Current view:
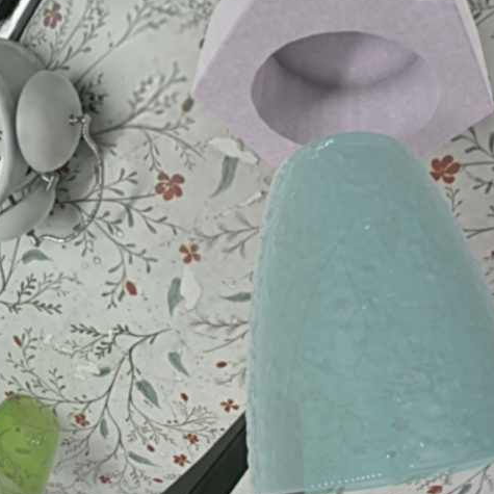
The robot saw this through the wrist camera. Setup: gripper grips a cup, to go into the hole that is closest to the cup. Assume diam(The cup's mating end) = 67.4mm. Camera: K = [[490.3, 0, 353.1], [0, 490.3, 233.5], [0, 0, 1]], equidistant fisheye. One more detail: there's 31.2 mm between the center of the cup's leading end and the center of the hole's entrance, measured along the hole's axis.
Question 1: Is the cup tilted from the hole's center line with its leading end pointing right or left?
left

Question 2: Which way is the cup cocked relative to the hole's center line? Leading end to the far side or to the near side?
far side

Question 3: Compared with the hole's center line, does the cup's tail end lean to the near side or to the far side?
near side

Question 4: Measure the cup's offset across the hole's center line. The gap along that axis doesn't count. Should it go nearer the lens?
Yes

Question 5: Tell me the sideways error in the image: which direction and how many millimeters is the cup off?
Right, 0.9 mm

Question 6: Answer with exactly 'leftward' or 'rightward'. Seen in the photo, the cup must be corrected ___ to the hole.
leftward

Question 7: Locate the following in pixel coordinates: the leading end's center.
x=346, y=181

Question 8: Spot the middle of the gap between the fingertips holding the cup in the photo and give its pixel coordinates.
x=386, y=374

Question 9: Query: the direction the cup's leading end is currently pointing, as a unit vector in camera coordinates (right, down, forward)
[-0.14, -0.85, 0.51]

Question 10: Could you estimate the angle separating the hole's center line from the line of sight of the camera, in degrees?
50.3

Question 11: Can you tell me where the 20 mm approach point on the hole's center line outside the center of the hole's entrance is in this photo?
x=344, y=144

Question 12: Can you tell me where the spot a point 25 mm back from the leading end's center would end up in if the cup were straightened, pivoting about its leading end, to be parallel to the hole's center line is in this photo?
x=346, y=248

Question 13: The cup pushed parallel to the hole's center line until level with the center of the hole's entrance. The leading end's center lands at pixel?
x=347, y=110
